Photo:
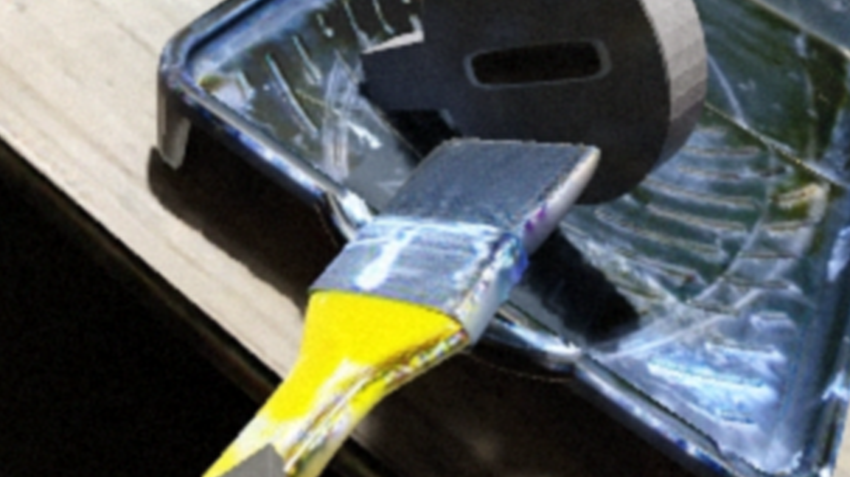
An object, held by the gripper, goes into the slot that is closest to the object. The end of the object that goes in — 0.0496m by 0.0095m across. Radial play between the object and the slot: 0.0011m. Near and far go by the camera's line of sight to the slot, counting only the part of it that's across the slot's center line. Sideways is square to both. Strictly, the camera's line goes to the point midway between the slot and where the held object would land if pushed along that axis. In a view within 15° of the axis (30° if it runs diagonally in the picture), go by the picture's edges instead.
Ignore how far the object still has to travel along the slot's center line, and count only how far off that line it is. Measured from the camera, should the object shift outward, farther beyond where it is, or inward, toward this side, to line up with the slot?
Outward

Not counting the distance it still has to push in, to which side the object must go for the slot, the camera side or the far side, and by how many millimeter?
To the far side, 7.0 mm.

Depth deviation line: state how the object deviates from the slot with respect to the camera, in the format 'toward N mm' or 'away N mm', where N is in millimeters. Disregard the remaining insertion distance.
toward 7.0 mm

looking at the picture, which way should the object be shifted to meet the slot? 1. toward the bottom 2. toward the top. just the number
2

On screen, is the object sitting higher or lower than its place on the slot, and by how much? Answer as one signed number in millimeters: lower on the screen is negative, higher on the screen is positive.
-18.7 mm

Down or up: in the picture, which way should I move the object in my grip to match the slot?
up

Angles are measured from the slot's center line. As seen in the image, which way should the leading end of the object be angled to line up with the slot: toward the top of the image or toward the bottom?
bottom

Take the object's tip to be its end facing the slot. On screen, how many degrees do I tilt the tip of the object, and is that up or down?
13°, down

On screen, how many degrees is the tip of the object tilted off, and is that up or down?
13°, up

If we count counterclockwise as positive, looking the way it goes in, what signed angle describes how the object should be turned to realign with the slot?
9°

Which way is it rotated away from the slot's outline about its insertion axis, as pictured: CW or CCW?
CW

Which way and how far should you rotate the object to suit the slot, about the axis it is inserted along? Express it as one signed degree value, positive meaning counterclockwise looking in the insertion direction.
+9°

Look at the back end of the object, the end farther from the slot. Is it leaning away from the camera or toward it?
Toward it

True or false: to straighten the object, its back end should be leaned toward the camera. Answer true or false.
false

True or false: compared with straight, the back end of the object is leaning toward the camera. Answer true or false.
true
